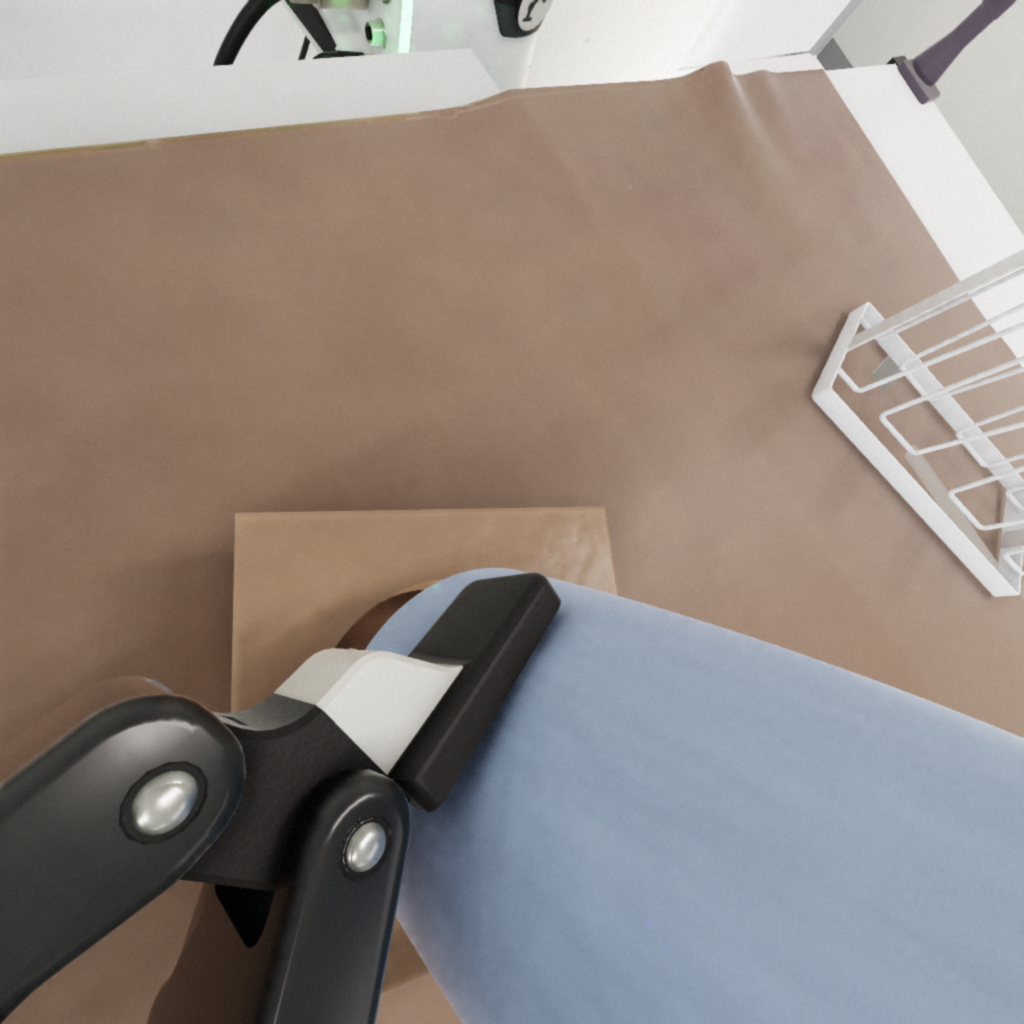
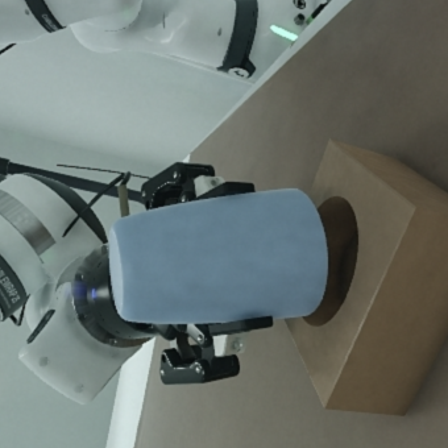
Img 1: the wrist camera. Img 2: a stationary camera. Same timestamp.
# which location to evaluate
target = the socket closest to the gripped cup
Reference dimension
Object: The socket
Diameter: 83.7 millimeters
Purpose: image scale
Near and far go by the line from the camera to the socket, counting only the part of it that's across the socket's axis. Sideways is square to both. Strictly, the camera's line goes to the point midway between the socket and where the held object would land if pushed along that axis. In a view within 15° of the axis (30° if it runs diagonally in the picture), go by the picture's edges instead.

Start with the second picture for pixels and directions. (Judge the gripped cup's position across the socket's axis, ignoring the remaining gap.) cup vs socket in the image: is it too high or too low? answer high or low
high

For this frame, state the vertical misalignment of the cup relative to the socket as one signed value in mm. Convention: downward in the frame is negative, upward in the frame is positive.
+1.7 mm

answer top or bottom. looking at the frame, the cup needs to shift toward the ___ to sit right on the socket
bottom

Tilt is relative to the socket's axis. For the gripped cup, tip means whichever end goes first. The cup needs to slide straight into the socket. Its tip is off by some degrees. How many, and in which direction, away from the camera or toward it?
5 degrees, away from the camera.

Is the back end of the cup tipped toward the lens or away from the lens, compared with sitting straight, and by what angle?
Toward the lens, 5°

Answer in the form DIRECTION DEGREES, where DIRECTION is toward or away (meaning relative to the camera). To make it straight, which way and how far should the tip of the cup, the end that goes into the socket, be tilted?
toward 5

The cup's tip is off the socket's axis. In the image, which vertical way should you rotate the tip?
Down

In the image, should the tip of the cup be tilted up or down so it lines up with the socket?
down

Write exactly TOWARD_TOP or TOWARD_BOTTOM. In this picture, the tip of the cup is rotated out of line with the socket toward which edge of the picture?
TOWARD_TOP

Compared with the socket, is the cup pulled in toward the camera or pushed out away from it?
Pulled in

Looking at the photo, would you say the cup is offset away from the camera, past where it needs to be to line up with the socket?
No

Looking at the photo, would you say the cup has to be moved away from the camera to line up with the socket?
Yes
